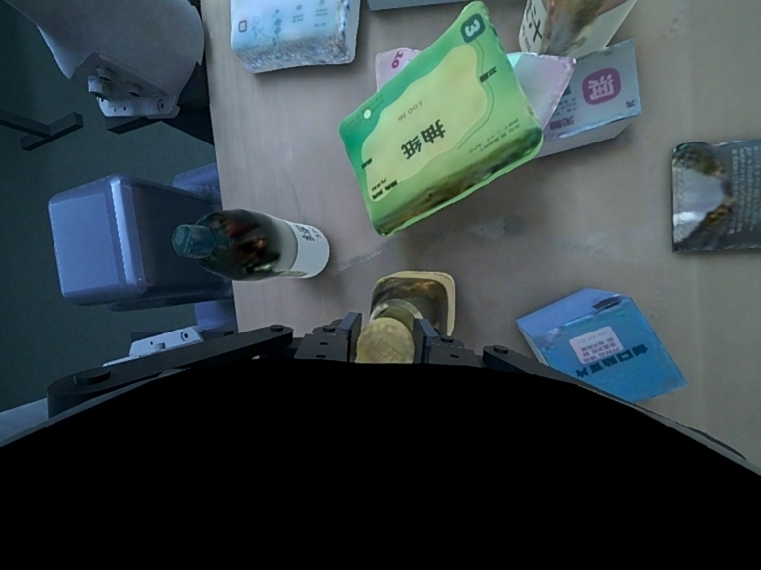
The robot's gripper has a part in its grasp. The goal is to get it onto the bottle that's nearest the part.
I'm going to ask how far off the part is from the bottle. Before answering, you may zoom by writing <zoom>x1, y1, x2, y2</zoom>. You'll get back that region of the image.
<zoom>350, 280, 460, 390</zoom>
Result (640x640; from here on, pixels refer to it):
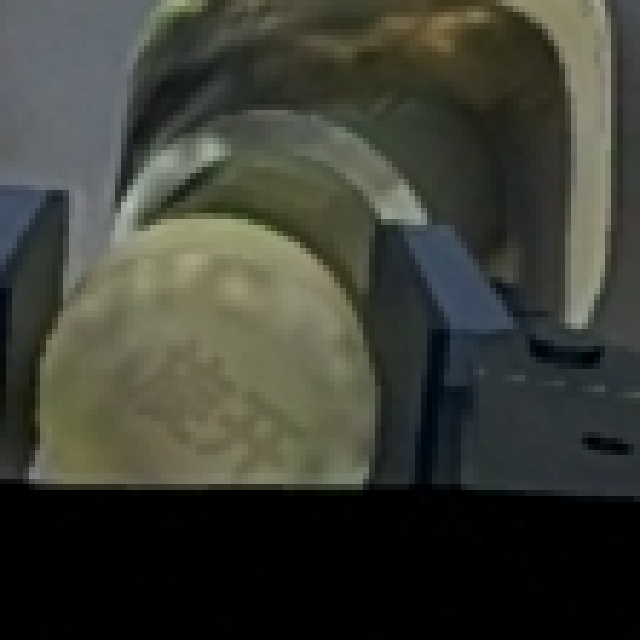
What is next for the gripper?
Swing the part's rear end 14 degrees left and 3 degrees up in the image, pivoting on its leading end. Move the part 1.9 mm right and 4.3 mm up in the image. Then push it straight on.
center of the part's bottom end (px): [207, 363]
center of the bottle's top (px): [239, 307]
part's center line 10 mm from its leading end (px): [202, 401]
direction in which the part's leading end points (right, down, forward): [0.06, -0.12, 0.99]
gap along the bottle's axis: 4.8 mm
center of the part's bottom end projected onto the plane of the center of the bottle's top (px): [220, 349]
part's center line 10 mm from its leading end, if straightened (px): [175, 394]
